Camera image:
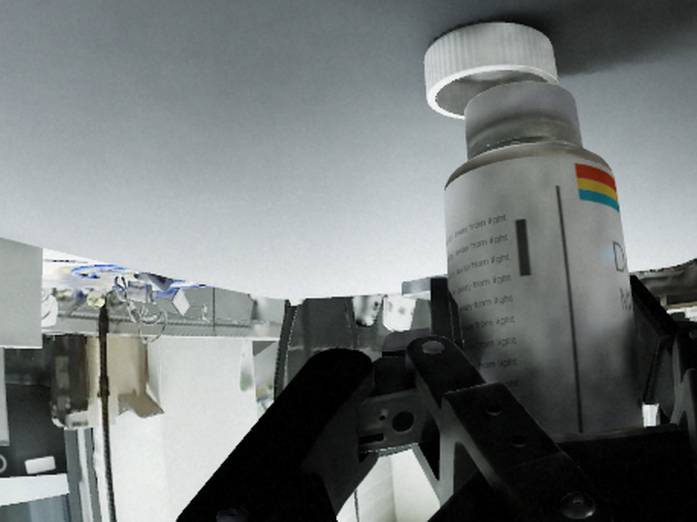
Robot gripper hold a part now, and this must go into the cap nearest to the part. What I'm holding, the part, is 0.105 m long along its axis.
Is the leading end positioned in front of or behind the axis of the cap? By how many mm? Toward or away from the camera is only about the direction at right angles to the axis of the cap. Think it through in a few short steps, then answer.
Leading end at (520, 111), cap at (493, 95)
Gap along the axis ≈ 3.2 mm
Pushed straight in, it lands at (519, 101)
Its miss has a component of 9.1 px away from the viewer
Scale that way ≈ 1.28 px/mm
Offset = 9.1 / 1.28 = 7.1 mm
Answer: behind, 7.1 mm

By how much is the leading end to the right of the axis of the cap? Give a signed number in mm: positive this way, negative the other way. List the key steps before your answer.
Leading end at (520, 111), cap at (493, 95)
Gap along the axis ≈ 3.2 mm
Pushed straight in, it lands at (519, 101)
Its miss has a component of 25.0 px to the right
Scale that way ≈ 3.27 px/mm
Offset = 25.0 / 3.27 = 7.6 mm
Answer: 7.6

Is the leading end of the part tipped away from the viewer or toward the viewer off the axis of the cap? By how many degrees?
away, 7°

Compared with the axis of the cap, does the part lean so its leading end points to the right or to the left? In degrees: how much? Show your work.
Leading end at (520, 111)
50 mm back along its center line: (537, 269)
If it were straight, that would be at (537, 272)
The difference has a component of 0.7 px to the left
At about 3.51 px/mm, that's 0.7 / 3.51 = 0.2 mm
Its rear end leans asin(0.2 / 50) = 0° that way
Answer: 0°

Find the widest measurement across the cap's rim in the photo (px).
117 px

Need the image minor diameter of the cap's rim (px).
46 px

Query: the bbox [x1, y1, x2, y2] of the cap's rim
[434, 69, 551, 117]

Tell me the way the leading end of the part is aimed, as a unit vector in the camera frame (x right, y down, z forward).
[-0.04, -0.94, 0.33]
